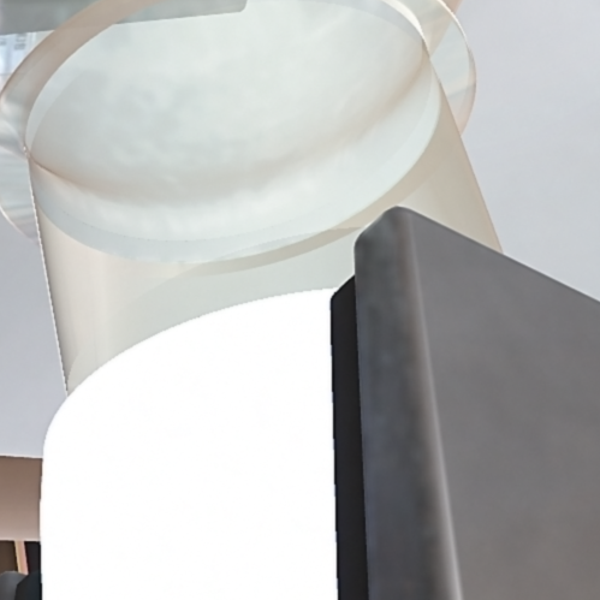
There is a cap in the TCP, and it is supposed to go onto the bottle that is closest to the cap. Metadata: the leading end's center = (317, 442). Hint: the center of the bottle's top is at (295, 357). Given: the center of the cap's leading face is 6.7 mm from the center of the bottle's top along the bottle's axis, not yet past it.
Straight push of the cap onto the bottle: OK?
No. Swing the cap's tail end 5° right and 6° away from the camera, pivoting on its leading end. Then guide it straight on.
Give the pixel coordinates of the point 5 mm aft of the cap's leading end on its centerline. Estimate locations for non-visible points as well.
(328, 509)
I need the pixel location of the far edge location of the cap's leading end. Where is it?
(343, 548)
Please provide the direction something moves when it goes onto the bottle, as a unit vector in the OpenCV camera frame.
[-0.23, -0.82, 0.52]
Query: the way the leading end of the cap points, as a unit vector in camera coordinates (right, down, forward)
[-0.13, -0.79, 0.60]
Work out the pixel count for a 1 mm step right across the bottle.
14.0
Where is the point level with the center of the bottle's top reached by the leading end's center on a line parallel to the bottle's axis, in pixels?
(294, 357)
